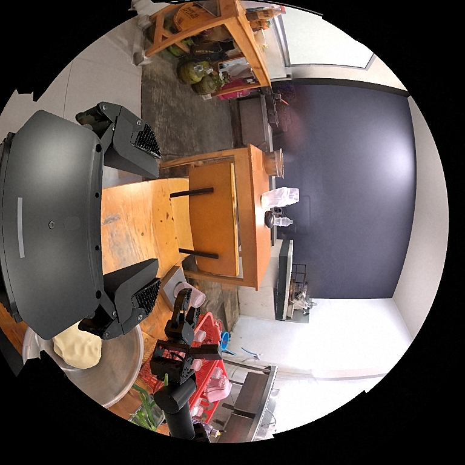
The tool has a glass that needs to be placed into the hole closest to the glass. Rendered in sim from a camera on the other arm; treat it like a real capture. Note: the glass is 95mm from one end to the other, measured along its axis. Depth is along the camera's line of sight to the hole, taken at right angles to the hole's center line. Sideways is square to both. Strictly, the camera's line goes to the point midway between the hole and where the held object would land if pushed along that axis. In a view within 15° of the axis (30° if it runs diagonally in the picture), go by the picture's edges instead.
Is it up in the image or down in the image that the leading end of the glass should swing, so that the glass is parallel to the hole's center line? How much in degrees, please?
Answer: 14° down

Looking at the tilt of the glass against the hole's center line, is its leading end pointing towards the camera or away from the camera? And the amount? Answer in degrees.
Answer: 10° away

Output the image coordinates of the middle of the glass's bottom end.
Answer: [181, 289]

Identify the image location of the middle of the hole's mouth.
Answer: [178, 290]

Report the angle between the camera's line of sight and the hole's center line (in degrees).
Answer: 55

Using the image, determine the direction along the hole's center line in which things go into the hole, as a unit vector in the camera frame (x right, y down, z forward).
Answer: [-0.94, -0.03, 0.35]

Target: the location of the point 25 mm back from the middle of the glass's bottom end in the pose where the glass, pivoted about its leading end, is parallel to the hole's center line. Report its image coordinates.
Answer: [187, 291]

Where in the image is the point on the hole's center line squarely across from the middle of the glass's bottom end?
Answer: [181, 291]

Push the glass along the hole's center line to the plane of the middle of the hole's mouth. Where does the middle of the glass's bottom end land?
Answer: [178, 289]
